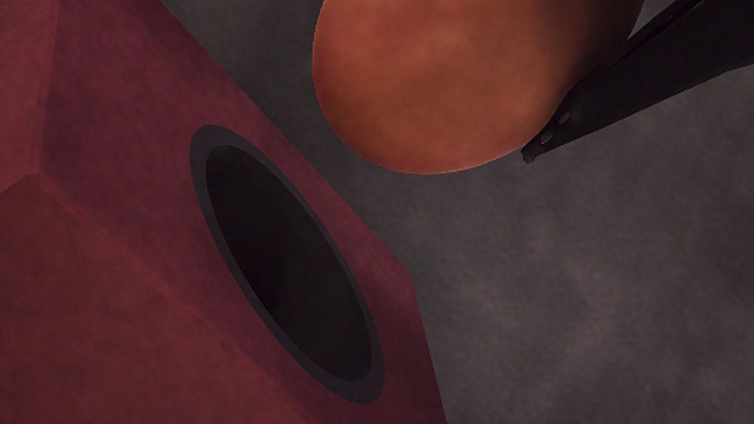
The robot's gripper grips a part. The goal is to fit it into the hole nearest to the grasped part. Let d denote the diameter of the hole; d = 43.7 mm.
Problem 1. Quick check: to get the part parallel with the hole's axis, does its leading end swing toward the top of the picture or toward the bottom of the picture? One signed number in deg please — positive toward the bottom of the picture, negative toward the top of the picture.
-10

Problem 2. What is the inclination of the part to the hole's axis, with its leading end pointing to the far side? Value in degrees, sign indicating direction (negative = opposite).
-14

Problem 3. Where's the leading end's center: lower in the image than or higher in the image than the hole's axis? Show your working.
Leading end at (341, 140), hole at (292, 261)
Gap along the axis ≈ 16.5 mm
Pushed straight in, it lands at (258, 194)
Its miss has a component of 74.1 px toward the top of the picture
Scale that way ≈ 6.24 px/mm
Offset = 74.1 / 6.24 = 11.9 mm
Answer: higher

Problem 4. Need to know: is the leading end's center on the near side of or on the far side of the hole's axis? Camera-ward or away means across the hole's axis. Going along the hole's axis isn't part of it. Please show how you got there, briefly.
Leading end at (341, 140), hole at (292, 261)
Gap along the axis ≈ 16.5 mm
Pushed straight in, it lands at (258, 194)
Its miss has a component of 7.6 px to the far side
Scale that way ≈ 1.98 px/mm
Offset = 7.6 / 1.98 = 3.8 mm
Answer: far side
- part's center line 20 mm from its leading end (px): (434, 52)
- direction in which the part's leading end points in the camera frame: [-0.73, 0.68, 0.07]
